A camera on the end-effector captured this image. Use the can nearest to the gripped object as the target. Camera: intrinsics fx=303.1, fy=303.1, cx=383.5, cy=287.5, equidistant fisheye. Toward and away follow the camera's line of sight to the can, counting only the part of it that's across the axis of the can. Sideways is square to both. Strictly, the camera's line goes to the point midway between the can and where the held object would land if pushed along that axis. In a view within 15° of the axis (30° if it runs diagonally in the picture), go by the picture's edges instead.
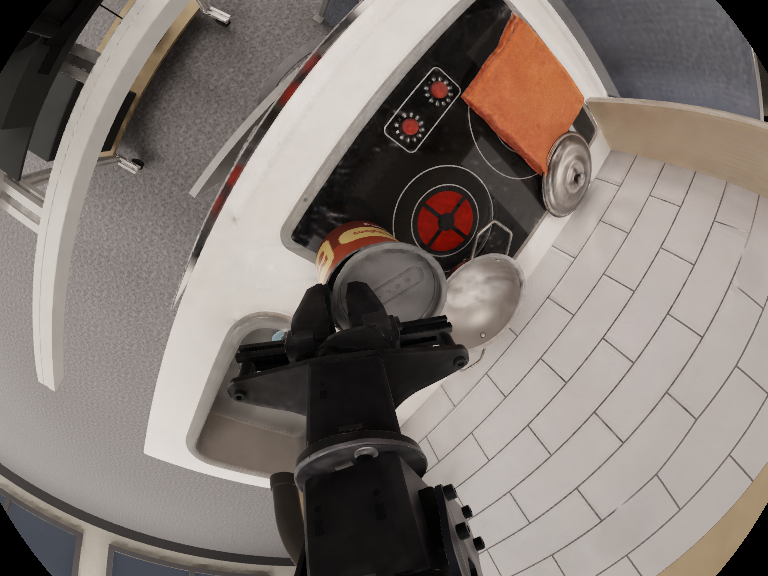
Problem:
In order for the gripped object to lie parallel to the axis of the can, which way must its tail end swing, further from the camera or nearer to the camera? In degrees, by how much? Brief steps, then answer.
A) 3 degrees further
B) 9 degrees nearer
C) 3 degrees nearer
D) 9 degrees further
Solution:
If it were straight, the gripped object would be seen about 33° from end-on
It's seen about 30° from end-on
Its tail end leans 33 - 30 = 3° nearer to the camera, so its leading end points further from the camera
Answer: A
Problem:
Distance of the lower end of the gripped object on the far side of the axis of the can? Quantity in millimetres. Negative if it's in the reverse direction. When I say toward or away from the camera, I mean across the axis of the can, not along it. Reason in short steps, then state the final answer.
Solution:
Leading end at [388, 291], can at [377, 294]
Gap along the axis ≈ 5.4 mm
Pushed straight in, it lands at [385, 286]
Its miss has a component of 2.3 px nearer to the camera
Scale that way ≈ 1.4 px/mm
Offset = 2.3 / 1.4 = 1.6 mm
Answer: -1.6
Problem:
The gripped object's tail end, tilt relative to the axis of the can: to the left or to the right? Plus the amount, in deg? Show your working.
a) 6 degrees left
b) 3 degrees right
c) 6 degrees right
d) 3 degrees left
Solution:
Leading end at [388, 291]
10 mm back along its center line: [391, 299]
If it were straight, that would be at [393, 299]
The difference has a component of 2.0 px to the left
At about 1.8 px/mm, that's 2.0 / 1.8 = 1.1 mm
Its tail end leans asin(1.1 / 10) = 6° that way, so its leading end points to the right
Answer: a
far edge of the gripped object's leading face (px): [409, 327]
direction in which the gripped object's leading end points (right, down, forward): [-0.17, -0.46, 0.87]
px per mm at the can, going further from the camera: 1.4
